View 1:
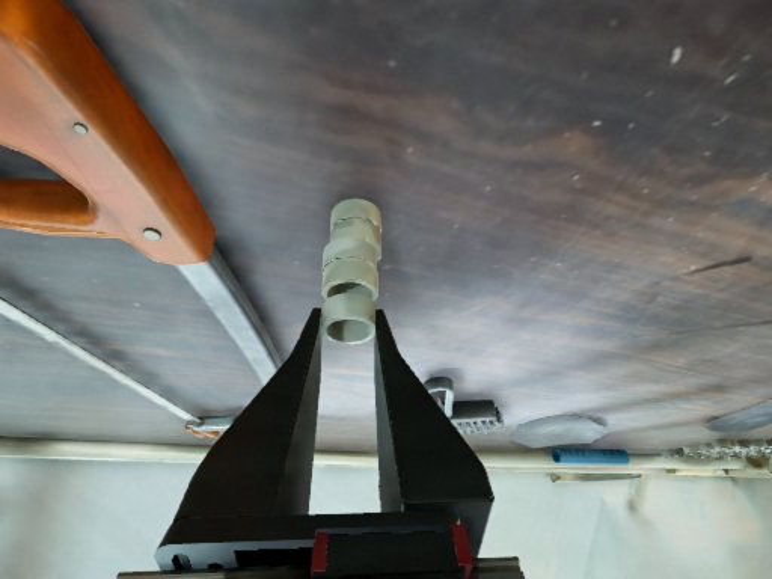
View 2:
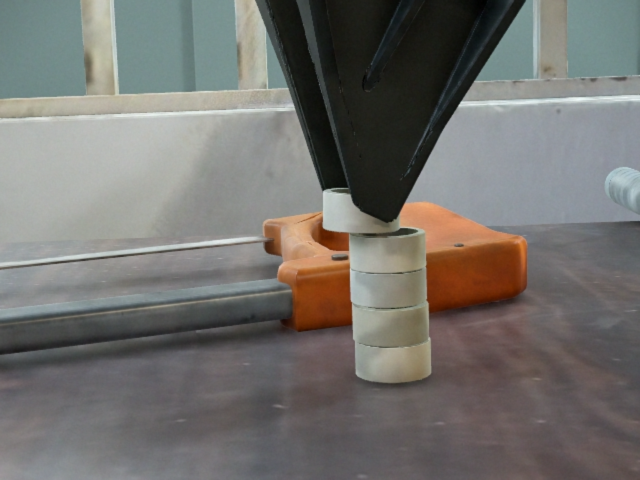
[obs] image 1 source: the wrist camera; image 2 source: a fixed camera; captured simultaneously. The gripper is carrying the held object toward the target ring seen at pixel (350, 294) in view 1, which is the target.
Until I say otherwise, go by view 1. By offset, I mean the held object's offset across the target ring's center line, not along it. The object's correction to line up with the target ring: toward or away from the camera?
Toward

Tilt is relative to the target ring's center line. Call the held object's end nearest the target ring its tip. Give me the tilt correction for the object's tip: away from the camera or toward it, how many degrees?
Toward the camera, 3°

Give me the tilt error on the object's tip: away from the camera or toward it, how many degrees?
Away from the camera, 3°
